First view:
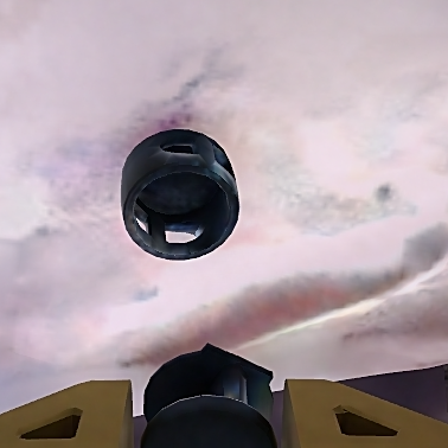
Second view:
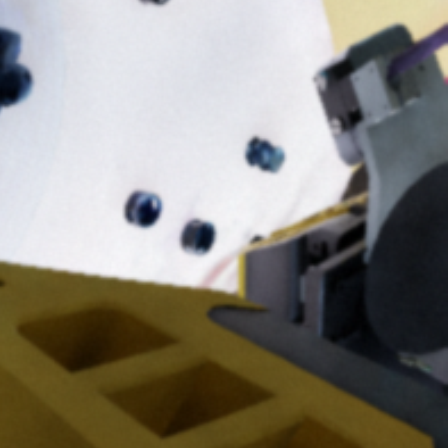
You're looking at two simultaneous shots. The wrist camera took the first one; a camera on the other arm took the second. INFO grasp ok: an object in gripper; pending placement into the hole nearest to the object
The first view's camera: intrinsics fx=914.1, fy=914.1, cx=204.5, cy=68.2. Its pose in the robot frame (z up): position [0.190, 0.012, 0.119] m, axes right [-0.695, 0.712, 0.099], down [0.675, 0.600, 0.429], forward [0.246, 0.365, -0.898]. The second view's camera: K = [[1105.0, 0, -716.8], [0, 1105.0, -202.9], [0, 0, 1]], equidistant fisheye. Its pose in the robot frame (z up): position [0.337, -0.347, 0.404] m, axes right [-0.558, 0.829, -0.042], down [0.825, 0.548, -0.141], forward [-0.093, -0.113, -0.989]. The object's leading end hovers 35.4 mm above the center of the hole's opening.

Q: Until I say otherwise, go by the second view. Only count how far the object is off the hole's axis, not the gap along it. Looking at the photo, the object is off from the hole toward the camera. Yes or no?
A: Yes
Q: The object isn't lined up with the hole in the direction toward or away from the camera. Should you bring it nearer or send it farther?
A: Farther
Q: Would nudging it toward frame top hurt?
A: Yes
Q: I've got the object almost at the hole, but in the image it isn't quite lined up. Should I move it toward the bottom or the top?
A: bottom
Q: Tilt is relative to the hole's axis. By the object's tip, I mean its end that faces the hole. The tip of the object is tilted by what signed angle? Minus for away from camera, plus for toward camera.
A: -5°
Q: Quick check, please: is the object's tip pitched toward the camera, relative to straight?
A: No
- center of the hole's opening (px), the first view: (181, 214)
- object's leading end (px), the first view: (208, 399)
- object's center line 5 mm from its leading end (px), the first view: (208, 437)
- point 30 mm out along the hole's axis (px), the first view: (202, 373)
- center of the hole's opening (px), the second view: (204, 239)
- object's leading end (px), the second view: (255, 250)
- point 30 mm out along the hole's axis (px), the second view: (247, 251)
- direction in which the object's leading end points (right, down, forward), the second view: [0.14, 0.15, 0.98]
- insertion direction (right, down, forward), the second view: [0.04, 0.14, 0.99]
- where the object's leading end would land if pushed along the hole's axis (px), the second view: (204, 236)
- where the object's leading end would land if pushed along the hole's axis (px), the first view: (181, 204)
